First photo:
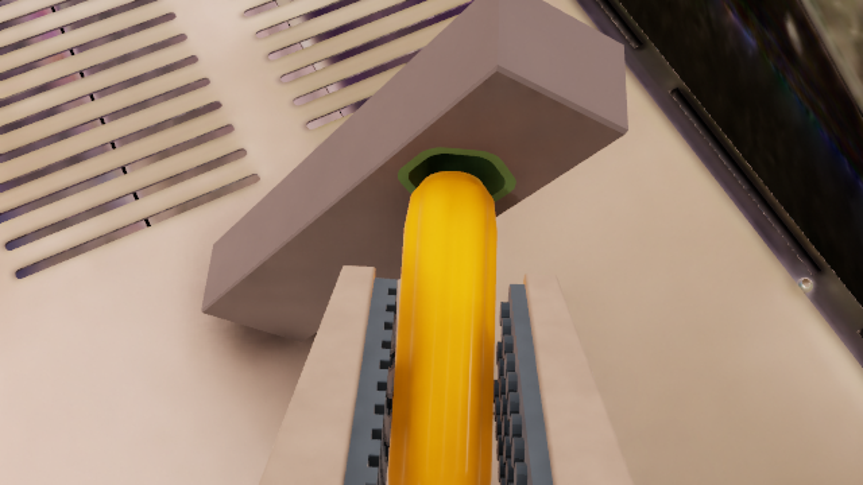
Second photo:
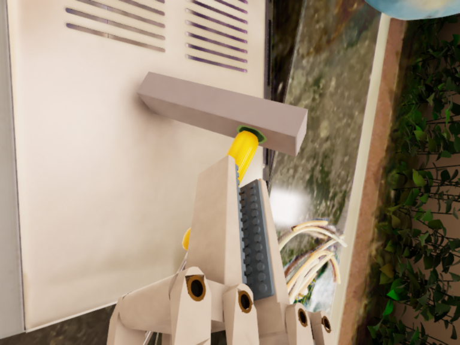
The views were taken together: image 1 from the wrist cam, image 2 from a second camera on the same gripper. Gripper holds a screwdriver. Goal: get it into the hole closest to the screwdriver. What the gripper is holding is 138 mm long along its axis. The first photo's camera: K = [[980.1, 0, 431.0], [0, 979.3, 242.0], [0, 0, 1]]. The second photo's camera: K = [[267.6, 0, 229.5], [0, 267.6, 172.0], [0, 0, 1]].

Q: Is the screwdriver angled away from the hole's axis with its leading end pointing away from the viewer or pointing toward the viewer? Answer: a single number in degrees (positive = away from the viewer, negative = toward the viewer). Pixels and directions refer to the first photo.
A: -4.1
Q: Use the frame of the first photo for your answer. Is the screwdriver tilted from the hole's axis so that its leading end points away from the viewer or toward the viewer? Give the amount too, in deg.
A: toward, 4.1 degrees
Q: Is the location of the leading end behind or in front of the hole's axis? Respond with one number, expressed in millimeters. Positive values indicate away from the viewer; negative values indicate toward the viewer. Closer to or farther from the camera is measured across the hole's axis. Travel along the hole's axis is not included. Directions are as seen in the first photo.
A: 0
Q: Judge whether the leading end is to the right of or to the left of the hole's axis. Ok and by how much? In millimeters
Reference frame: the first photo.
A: left, 1 mm
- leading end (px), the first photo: [453, 182]
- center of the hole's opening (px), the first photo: [456, 180]
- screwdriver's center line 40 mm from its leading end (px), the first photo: [439, 448]
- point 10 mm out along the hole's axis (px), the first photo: [453, 238]
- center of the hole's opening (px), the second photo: [251, 134]
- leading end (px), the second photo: [250, 134]
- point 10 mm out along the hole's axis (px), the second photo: [244, 150]
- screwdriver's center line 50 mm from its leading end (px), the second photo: [206, 220]
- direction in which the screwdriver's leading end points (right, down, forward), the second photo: [0.45, -0.87, 0.19]
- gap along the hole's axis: 0 mm
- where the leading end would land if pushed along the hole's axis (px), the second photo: [250, 134]
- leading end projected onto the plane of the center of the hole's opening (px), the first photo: [453, 180]
